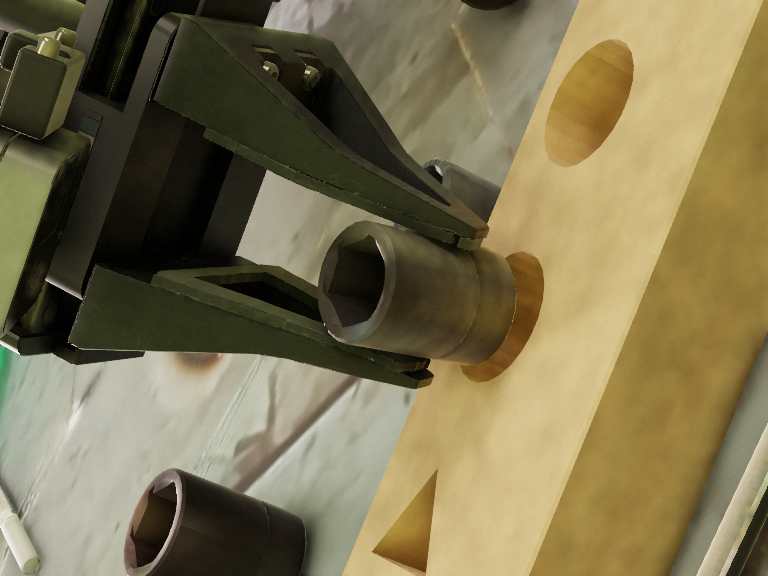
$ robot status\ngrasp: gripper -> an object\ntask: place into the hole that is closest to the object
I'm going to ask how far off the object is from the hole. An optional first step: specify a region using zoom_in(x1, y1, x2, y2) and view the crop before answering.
zoom_in(310, 160, 610, 460)
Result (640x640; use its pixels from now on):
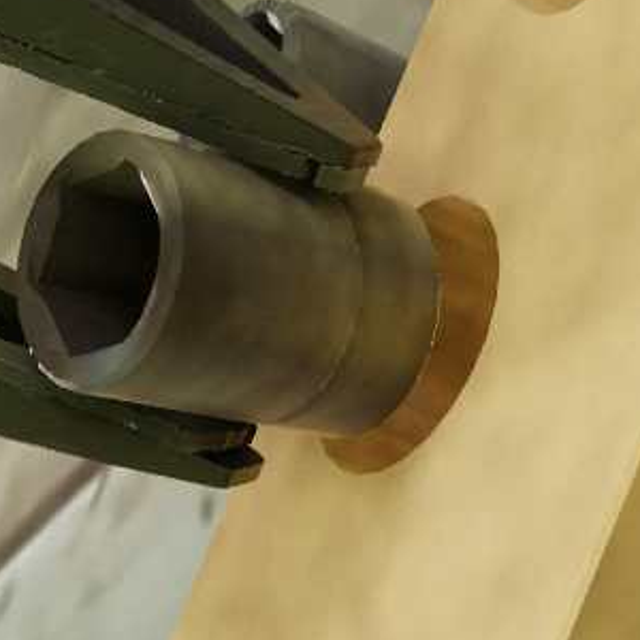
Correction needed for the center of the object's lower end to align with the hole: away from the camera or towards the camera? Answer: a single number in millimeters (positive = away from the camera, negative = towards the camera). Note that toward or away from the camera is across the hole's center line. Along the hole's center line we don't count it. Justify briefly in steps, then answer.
Leading end at (359, 313), hole at (405, 334)
Gap along the axis ≈ 6.3 mm
Pushed straight in, it lands at (404, 333)
Its miss has a component of 1.4 px away from the camera
Scale that way ≈ 4.39 px/mm
Offset = 1.4 / 4.39 = 0.3 mm
Answer: -0.3
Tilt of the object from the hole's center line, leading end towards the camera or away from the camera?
Away
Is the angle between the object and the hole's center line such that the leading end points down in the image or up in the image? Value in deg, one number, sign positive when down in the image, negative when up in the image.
-10
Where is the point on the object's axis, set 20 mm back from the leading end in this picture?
(222, 285)
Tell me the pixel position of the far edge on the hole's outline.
(340, 304)
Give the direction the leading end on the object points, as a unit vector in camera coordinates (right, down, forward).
[0.77, 0.16, 0.61]
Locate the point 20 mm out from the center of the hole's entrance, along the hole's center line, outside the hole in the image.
(262, 268)
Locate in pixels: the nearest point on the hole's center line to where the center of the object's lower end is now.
(361, 313)
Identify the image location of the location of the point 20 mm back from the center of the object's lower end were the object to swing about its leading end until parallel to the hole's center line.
(214, 246)
